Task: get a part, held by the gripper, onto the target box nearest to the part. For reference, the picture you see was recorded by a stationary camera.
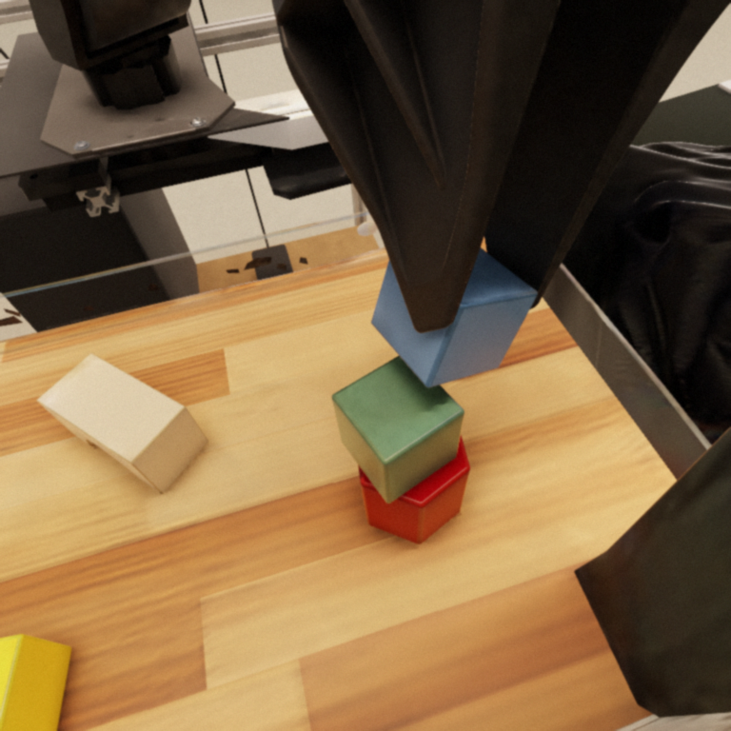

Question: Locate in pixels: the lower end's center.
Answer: (433, 346)

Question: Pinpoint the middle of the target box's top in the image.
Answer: (396, 402)

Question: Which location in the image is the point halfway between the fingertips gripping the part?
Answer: (482, 318)

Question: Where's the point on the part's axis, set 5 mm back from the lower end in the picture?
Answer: (438, 333)

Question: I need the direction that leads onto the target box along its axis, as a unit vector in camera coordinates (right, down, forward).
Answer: [0.07, 0.61, 0.79]

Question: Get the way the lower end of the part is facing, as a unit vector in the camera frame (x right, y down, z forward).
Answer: [-0.22, 0.74, 0.63]

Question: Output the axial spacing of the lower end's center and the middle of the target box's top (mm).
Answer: 6.7 mm

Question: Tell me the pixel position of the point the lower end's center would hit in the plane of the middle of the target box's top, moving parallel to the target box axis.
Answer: (432, 359)

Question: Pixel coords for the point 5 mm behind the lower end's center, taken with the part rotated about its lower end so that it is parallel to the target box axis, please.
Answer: (434, 335)

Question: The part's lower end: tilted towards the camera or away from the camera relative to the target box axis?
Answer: Towards

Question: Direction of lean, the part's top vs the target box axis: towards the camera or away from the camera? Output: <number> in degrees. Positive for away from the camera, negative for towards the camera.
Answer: 14

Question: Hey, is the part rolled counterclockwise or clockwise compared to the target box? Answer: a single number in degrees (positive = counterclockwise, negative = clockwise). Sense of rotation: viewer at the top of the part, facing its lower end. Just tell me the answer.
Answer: -4

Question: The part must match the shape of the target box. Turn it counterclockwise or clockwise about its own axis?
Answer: Counterclockwise

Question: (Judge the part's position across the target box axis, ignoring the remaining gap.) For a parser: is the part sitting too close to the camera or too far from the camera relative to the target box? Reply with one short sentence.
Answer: It is too far from the camera.

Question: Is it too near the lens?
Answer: No

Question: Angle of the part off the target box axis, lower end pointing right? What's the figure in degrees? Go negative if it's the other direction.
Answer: -15

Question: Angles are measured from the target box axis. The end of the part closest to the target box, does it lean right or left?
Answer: It leans left.
